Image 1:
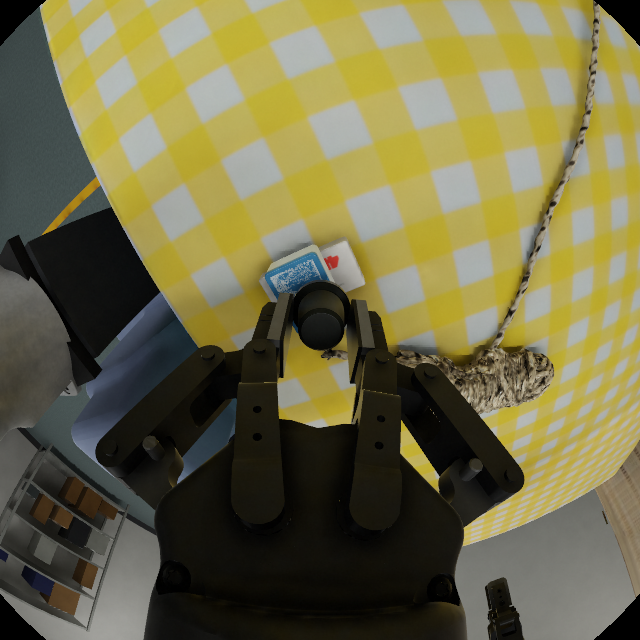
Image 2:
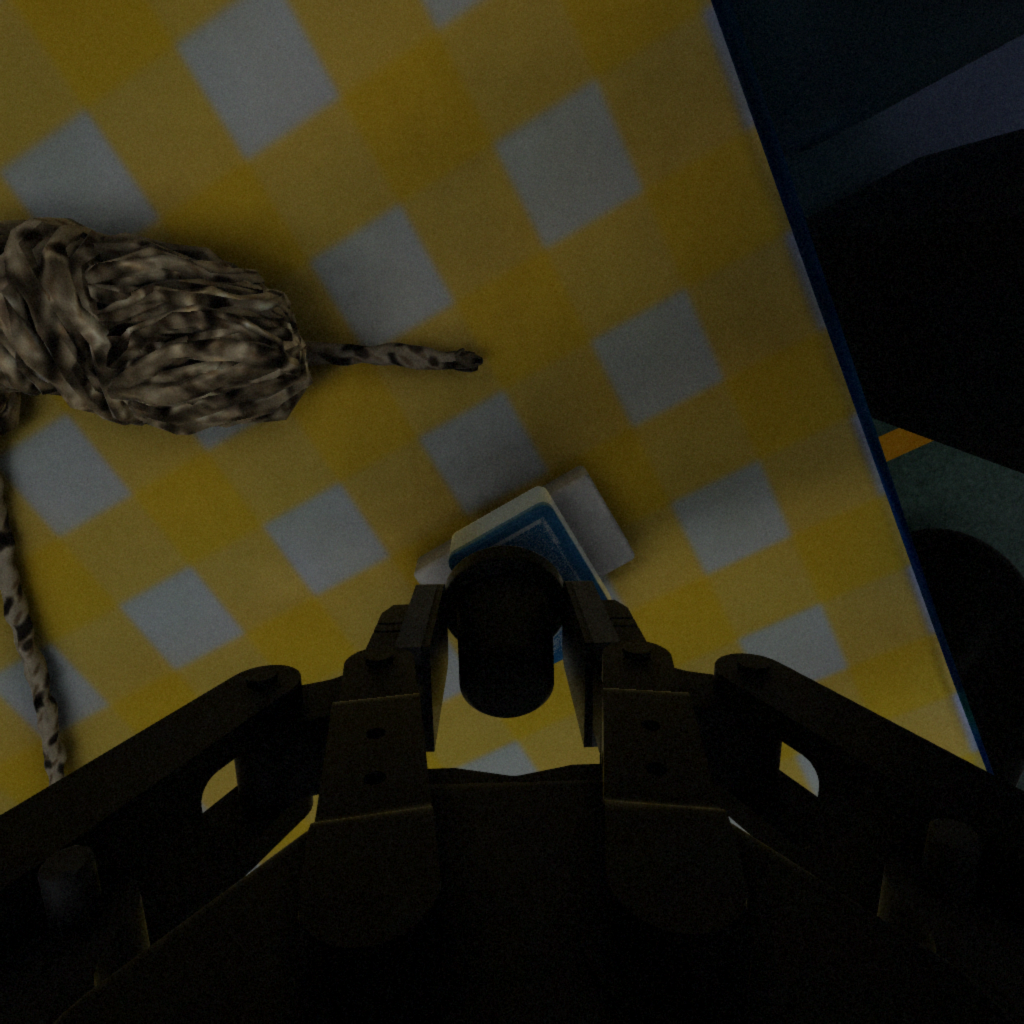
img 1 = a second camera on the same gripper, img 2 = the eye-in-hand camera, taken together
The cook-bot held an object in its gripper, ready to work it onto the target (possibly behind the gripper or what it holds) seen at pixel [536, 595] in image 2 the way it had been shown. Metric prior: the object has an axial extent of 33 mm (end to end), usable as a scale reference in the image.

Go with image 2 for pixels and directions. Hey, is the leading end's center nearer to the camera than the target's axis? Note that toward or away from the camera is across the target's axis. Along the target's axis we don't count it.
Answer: Yes
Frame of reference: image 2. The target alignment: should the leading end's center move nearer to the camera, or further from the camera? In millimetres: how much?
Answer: Further, 4 mm
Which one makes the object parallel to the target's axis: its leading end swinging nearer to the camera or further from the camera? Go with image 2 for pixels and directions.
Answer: Further
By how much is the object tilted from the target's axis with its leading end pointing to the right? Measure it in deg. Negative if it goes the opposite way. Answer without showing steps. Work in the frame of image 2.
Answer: 1
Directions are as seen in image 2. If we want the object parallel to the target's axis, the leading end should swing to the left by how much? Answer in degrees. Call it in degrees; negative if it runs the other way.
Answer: 1
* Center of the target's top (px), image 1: (305, 296)
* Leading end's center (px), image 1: (320, 307)
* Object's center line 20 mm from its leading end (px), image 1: (320, 320)
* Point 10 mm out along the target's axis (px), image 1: (304, 305)
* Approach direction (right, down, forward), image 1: [0.02, -0.51, 0.86]
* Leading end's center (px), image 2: (504, 593)
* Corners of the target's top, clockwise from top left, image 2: (442, 560), (548, 501), (625, 628), (526, 680)
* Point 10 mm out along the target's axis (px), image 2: (539, 613)
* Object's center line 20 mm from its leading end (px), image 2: (506, 647)
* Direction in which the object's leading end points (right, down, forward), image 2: [-0.03, -0.50, 0.86]
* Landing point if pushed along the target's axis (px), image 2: (504, 585)
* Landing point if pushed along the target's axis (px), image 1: (321, 303)
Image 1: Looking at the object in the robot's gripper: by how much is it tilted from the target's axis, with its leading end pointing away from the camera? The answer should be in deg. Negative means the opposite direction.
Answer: 10
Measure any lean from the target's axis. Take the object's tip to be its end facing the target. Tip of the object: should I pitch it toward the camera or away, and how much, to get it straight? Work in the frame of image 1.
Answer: Toward, 10°
